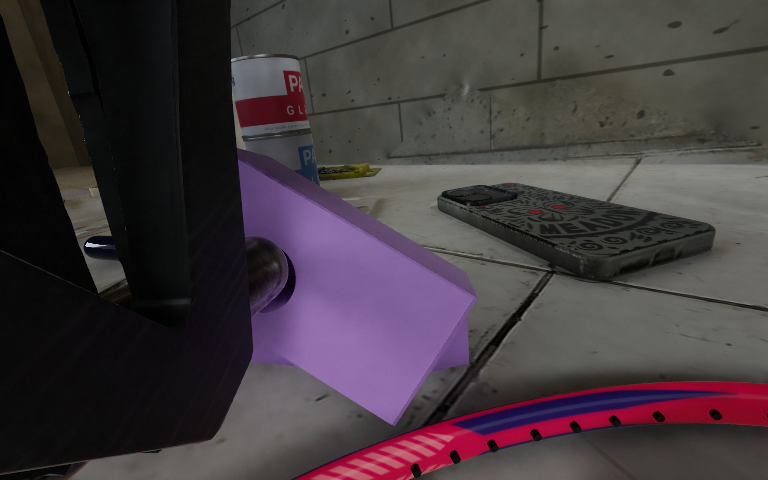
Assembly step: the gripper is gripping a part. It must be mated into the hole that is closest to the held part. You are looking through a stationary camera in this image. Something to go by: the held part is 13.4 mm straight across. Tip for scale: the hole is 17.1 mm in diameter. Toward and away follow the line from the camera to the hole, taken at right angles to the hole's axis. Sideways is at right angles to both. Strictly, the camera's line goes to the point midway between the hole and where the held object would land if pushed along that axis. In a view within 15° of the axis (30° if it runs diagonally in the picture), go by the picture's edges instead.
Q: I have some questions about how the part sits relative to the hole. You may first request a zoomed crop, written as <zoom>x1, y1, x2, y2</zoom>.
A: <zoom>210, 170, 390, 350</zoom>
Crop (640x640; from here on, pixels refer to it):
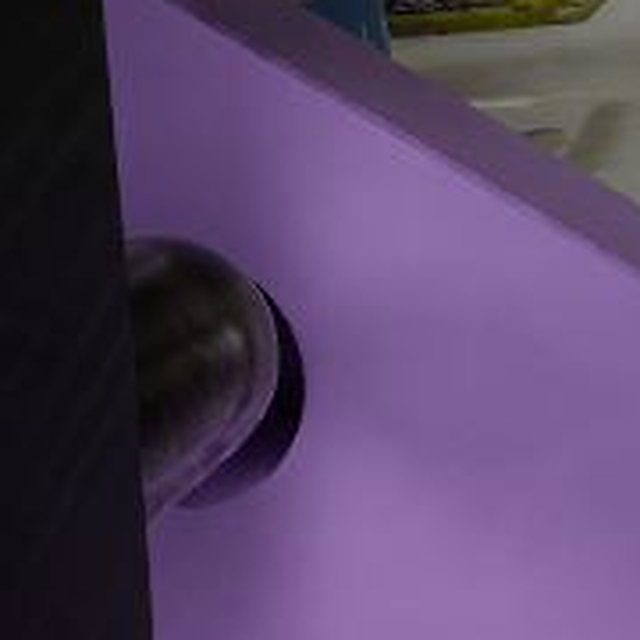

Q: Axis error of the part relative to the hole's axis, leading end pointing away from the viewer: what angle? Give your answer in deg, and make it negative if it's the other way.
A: -3

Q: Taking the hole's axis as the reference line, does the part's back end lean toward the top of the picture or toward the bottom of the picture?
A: down

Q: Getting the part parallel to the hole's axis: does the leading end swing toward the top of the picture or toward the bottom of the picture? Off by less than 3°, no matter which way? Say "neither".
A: down

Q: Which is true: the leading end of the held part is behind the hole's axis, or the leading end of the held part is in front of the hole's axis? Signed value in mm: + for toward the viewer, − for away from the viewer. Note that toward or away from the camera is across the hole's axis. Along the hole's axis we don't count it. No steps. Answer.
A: 6.8

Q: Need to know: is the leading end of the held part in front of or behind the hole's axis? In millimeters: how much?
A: 6.8 mm in front

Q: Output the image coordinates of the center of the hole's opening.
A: [179, 380]

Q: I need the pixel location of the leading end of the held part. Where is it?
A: [187, 335]

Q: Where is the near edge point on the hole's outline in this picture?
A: [293, 333]

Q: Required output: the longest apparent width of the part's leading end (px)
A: 216

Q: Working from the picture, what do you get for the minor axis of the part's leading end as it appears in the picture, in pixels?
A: 188

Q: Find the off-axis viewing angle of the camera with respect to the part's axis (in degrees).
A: 32

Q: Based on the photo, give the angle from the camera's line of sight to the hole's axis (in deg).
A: 30

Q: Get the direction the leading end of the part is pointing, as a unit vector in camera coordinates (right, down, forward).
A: [0.14, -0.23, 0.96]

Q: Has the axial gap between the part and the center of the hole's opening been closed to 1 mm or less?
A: no

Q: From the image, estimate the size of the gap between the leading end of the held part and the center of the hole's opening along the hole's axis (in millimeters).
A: 9.3

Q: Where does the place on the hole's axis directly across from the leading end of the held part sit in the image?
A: [102, 415]

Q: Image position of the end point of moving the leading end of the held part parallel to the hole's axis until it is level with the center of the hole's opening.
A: [255, 309]
